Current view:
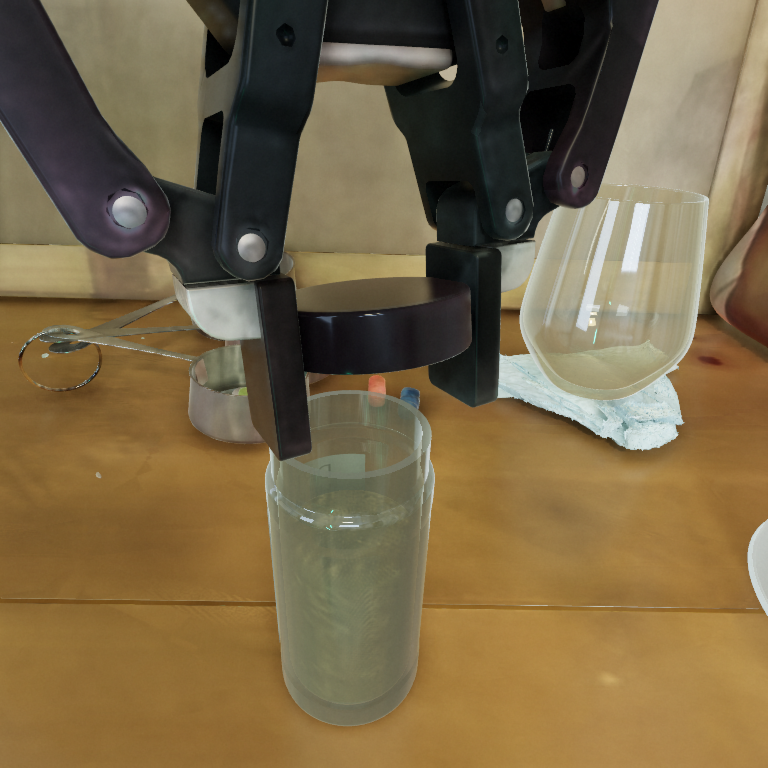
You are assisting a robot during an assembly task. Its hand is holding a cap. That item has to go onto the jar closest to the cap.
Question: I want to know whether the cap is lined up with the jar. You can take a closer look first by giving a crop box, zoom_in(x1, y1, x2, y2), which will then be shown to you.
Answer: zoom_in(130, 220, 510, 600)
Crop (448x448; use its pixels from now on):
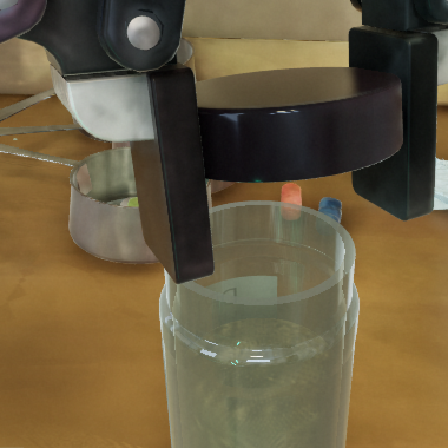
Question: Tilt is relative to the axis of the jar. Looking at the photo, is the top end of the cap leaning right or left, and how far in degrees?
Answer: Left, 6°
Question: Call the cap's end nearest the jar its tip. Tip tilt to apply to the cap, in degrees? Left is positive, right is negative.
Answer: +6°
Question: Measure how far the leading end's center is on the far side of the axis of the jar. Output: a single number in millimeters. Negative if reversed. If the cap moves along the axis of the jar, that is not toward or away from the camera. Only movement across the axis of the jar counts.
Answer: 4.1
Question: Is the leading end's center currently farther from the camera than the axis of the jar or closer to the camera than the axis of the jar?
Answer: Farther
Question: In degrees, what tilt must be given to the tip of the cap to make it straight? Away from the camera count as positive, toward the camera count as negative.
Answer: +9°
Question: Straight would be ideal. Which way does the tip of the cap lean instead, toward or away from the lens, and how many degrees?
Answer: Toward the lens, 9°
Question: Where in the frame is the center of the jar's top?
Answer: [260, 245]
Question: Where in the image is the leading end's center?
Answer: [287, 146]
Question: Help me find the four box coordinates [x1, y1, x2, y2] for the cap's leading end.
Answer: [172, 120, 402, 183]
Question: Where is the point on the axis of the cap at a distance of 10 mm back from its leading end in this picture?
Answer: [283, 95]
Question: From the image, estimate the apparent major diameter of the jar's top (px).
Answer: 193 px
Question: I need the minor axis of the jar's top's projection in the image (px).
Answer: 105 px
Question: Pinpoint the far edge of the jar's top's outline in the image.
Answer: [262, 200]
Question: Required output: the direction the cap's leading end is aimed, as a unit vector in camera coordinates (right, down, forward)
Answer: [0.07, 0.94, 0.33]
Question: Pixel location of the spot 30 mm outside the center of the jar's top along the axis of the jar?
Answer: [259, 104]
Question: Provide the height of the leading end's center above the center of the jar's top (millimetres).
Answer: 20.0 mm
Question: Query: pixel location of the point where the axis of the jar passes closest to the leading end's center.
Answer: [260, 155]
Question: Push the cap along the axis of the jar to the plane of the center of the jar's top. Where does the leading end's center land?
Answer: [285, 235]
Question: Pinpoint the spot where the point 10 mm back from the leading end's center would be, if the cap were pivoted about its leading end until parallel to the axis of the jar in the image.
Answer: [288, 97]
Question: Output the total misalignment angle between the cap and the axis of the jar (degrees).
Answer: 11°
